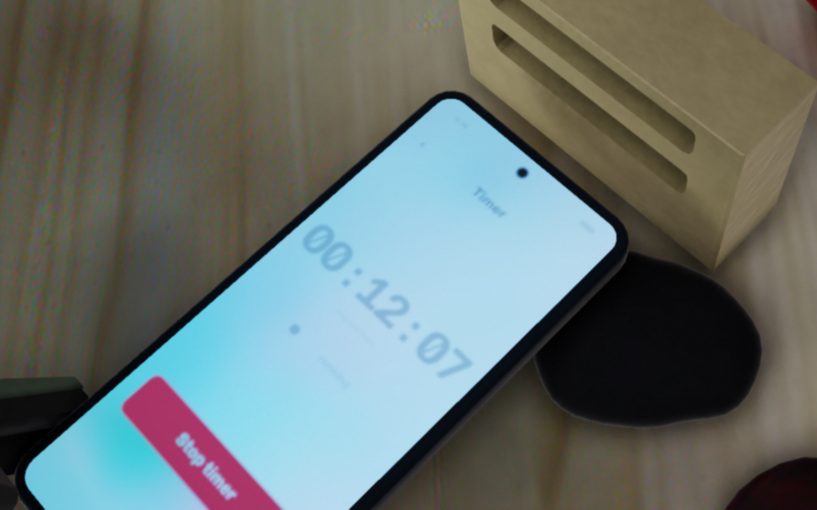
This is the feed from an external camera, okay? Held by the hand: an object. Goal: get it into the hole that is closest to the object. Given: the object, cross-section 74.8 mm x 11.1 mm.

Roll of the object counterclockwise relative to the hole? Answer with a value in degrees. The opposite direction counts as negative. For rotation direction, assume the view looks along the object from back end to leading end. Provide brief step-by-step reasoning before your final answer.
Across its leading end, its midline runs from (461, 95) to (630, 234)
Matched to the hole, that would run from (461, 96) to (630, 233)
So it's rolled about 1° clockwise
Answer: -1

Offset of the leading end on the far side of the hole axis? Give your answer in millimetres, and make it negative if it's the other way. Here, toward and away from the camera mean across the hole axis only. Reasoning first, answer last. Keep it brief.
Leading end at (543, 162), hole at (585, 107)
Gap along the axis ≈ 21.5 mm
Pushed straight in, it lands at (594, 114)
Its miss has a component of 1.6 px to the near side
Scale that way ≈ 1.32 px/mm
Offset = 1.6 / 1.32 = 1.2 mm
Answer: -1.2

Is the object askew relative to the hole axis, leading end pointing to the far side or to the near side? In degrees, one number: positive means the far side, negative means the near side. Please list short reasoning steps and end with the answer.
If it were straight, the object would be seen about 71° from end-on
It's seen about 70° from end-on
Its back end leans 71 - 70 = 1° to the near side, so its leading end points to the far side
Answer: 1
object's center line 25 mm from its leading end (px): (482, 219)
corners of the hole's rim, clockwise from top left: (491, 21), (688, 175), (684, 197), (494, 46)
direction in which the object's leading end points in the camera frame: [0.71, -0.66, 0.27]
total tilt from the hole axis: 1 degree
